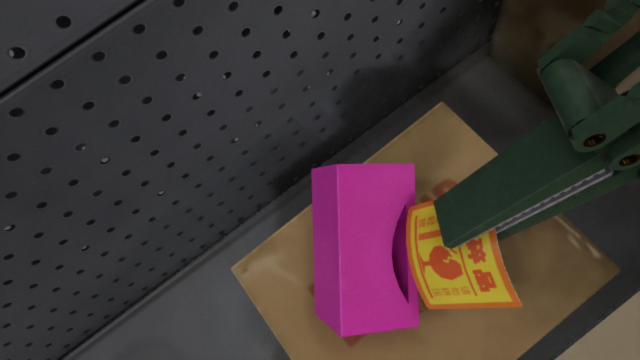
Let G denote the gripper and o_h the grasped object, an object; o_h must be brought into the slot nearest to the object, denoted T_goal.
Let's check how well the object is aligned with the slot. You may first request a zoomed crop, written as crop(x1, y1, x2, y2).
crop(350, 170, 530, 350)
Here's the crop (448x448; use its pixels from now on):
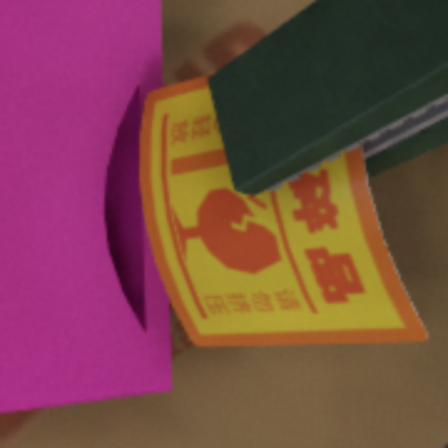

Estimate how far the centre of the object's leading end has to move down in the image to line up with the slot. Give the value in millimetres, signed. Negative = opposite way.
0.1

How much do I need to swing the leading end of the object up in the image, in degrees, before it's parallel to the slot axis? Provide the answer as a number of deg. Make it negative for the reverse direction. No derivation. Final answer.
17.0

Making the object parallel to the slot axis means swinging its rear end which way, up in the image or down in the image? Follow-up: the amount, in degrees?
17.0° down

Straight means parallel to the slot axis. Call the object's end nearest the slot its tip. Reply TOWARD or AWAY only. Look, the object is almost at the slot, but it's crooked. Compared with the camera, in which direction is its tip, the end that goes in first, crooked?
TOWARD

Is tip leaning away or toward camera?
toward
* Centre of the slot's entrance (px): [123, 209]
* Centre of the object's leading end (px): [157, 218]
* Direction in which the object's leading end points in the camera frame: [-0.54, 0.25, 0.80]
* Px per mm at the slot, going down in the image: 4.6
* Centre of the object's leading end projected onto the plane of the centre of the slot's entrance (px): [121, 208]
